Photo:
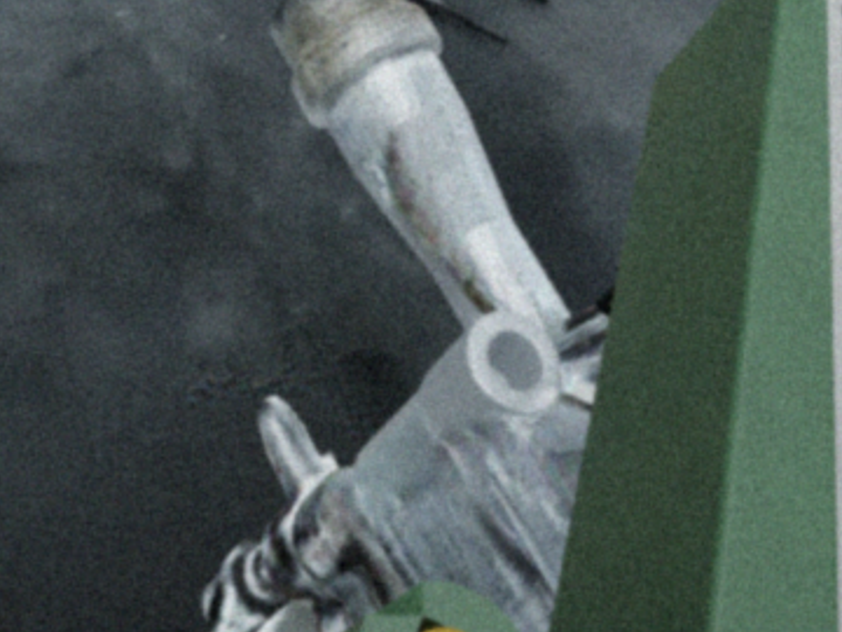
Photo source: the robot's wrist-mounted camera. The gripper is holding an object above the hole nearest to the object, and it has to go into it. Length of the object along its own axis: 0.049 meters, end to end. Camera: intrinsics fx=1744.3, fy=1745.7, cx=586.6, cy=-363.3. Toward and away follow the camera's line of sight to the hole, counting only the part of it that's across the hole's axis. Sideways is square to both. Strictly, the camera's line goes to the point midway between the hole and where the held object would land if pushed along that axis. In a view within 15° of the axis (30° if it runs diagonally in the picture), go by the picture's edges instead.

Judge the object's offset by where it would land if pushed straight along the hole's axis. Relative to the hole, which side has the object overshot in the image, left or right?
Right

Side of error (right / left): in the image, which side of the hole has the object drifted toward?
Right

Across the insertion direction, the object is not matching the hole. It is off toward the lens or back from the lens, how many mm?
Back from the lens, 3.2 mm.

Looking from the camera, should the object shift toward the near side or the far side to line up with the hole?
Near side
